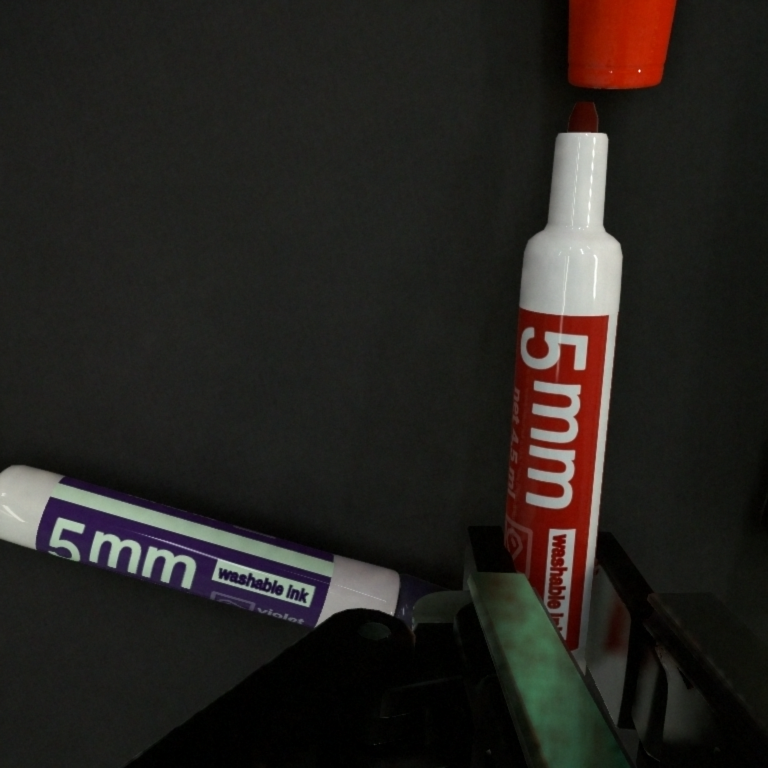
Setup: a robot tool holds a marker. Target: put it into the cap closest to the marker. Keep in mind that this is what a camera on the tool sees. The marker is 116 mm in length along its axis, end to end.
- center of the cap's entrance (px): (613, 83)
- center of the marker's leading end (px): (584, 102)
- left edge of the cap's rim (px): (573, 83)
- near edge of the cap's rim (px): (613, 88)
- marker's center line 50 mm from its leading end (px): (562, 388)
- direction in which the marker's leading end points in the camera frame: [0.02, -0.97, -0.25]
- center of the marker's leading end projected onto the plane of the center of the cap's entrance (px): (586, 87)
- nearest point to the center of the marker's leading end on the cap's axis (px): (612, 97)

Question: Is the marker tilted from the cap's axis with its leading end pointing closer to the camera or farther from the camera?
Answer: farther

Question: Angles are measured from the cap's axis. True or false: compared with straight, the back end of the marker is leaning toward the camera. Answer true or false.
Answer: true

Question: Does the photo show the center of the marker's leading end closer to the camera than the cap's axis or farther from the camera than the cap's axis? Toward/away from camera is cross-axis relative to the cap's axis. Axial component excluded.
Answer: closer

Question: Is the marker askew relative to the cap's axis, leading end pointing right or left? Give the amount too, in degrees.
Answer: left, 1°
